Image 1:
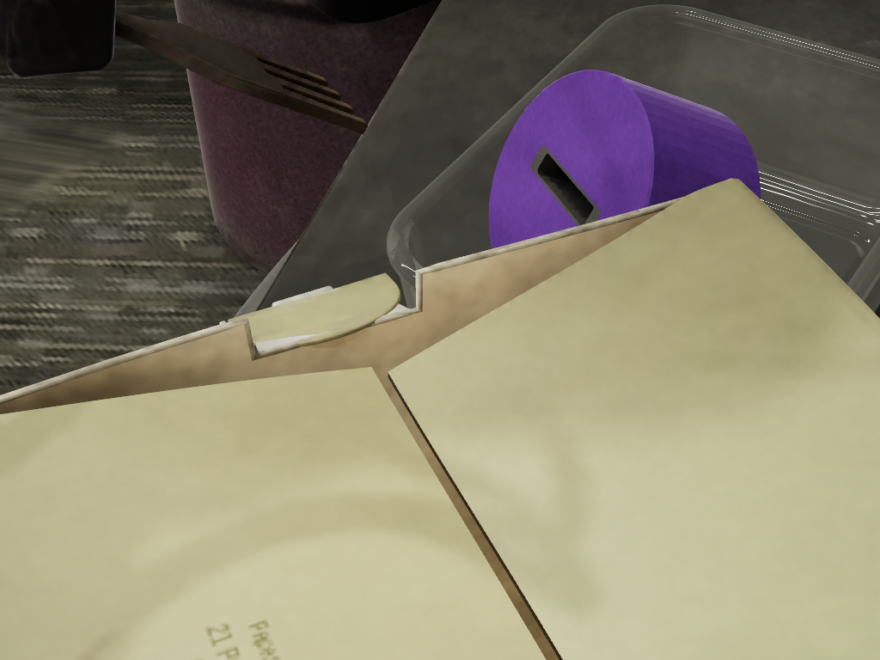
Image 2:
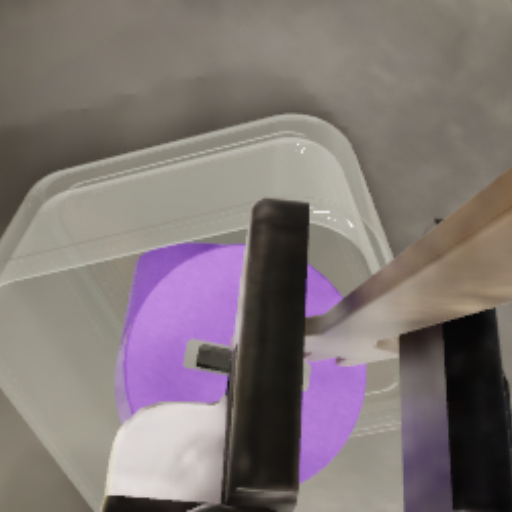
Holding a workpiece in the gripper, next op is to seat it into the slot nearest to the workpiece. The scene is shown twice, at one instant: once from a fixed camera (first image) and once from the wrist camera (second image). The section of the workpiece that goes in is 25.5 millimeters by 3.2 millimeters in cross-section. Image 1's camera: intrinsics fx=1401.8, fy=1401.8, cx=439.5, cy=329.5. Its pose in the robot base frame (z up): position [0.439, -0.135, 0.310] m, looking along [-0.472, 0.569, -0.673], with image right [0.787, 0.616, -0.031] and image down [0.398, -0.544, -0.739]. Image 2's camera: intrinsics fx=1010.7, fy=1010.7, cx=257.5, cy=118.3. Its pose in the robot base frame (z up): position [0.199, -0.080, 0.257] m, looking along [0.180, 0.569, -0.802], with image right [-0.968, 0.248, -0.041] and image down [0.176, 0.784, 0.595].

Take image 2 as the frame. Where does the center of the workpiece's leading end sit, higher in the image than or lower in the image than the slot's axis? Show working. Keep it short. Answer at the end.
Leading end at (290, 351), slot at (247, 364)
Gap along the axis ≈ 80.2 mm
Pushed straight in, it lands at (227, 388)
Its miss has a component of 24.2 px down in the image
Scale that way ≈ 3.71 px/mm
Offset = 24.2 / 3.71 = 6.5 mm
Final answer: Lower
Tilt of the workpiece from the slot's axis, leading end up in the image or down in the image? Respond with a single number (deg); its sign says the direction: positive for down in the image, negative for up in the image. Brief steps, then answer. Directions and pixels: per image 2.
Leading end at (290, 351)
50 mm back along its center line: (333, 332)
If it were straight, that would be at (360, 311)
The difference has a component of 22.2 px down in the image
At about 6.48 px/mm, that's 22.2 / 6.48 = 3.4 mm
Its back end leans asin(3.4 / 50) = 4° that way, so its leading end points up in the image
Final answer: -4
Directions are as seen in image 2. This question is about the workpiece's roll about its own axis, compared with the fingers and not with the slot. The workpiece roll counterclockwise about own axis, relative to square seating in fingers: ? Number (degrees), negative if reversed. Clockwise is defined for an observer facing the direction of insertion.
-1
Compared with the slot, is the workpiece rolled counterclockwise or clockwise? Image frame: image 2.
Counterclockwise
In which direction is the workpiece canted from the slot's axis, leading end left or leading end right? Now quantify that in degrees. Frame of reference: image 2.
Right, 5°
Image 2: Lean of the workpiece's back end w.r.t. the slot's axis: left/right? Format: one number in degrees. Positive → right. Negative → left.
-5
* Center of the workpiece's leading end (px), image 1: (343, 105)
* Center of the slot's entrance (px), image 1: (564, 188)
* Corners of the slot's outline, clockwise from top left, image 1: (547, 152), (594, 207), (582, 226), (536, 171)
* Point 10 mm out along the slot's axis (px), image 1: (537, 181)
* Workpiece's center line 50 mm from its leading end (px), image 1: (168, 43)
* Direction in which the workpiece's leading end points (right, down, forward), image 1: [0.72, 0.17, 0.67]
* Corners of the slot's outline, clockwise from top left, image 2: (199, 343), (299, 363), (296, 386), (195, 366)
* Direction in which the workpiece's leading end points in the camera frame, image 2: [-0.10, 0.28, 0.96]
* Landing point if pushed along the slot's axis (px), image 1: (585, 175)
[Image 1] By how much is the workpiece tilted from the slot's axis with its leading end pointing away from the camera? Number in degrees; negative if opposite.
6
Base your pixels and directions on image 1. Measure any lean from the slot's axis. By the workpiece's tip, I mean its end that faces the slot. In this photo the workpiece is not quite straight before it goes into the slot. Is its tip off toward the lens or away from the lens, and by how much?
Away from the lens, 6°
